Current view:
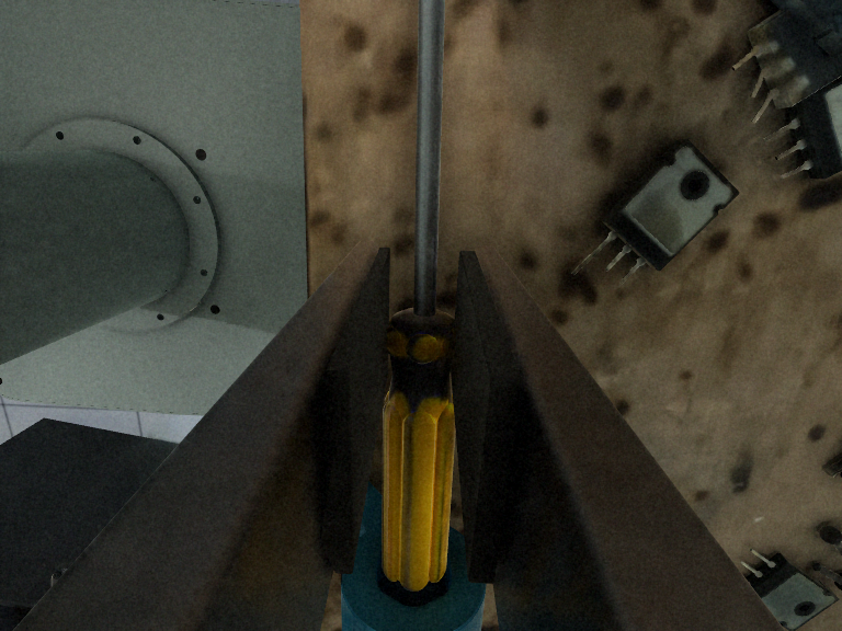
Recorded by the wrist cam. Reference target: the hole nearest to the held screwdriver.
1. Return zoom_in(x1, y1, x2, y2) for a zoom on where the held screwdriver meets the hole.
zoom_in(310, 231, 710, 631)
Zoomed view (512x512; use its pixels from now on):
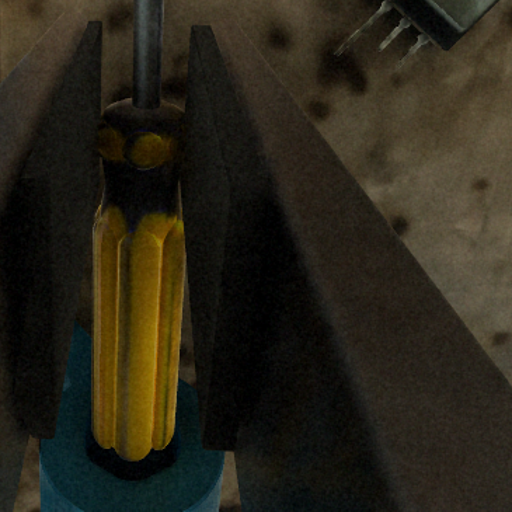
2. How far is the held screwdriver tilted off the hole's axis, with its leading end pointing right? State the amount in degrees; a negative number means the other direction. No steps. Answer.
1
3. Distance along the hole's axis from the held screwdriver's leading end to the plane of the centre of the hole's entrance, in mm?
0.9 mm
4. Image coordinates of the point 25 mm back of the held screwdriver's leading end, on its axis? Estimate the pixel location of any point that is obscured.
(136, 326)
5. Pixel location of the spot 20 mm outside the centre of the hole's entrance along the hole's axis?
(136, 352)
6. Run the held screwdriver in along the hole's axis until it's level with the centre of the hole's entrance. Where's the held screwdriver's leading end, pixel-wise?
(132, 432)
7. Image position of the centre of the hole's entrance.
(132, 433)
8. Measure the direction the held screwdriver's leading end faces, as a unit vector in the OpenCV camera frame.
[-0.03, 0.95, 0.31]
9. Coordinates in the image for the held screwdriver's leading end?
(132, 429)
